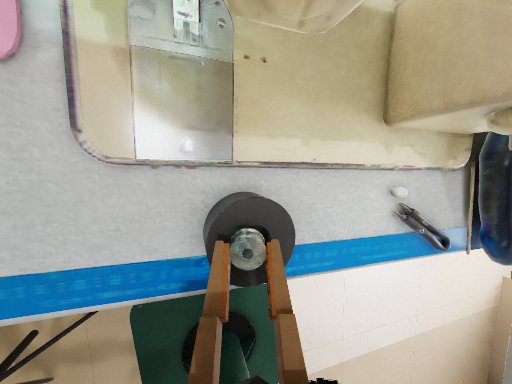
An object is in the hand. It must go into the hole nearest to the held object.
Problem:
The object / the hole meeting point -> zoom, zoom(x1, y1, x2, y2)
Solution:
zoom(180, 160, 300, 280)
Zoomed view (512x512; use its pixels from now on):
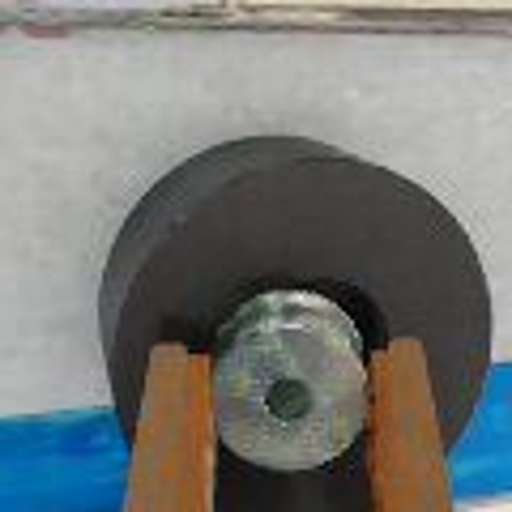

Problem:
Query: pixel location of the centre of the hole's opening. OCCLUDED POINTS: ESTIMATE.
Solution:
[316, 355]

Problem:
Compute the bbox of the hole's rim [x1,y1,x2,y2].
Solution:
[239, 278, 389, 430]

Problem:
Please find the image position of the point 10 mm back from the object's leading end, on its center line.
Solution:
[288, 397]

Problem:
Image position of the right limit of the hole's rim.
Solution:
[389, 346]

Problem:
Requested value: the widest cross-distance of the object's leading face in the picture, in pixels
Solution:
150

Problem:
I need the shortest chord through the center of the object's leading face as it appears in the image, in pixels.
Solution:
135

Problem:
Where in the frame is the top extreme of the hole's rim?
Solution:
[316, 278]

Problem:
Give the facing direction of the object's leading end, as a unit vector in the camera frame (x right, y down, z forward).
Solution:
[-0.04, -0.25, 0.97]

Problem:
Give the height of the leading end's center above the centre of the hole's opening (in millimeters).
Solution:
18

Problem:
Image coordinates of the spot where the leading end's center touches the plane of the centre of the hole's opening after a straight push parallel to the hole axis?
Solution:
[258, 318]

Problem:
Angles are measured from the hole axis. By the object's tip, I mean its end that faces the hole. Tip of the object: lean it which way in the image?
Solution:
Left

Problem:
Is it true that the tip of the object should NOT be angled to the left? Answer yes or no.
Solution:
no

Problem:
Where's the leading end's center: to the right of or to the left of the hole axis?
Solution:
left

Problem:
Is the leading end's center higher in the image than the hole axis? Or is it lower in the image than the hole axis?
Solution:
higher

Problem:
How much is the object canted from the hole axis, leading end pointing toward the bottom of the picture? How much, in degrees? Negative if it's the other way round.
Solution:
-7

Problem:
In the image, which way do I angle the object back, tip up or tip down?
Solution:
Tip down
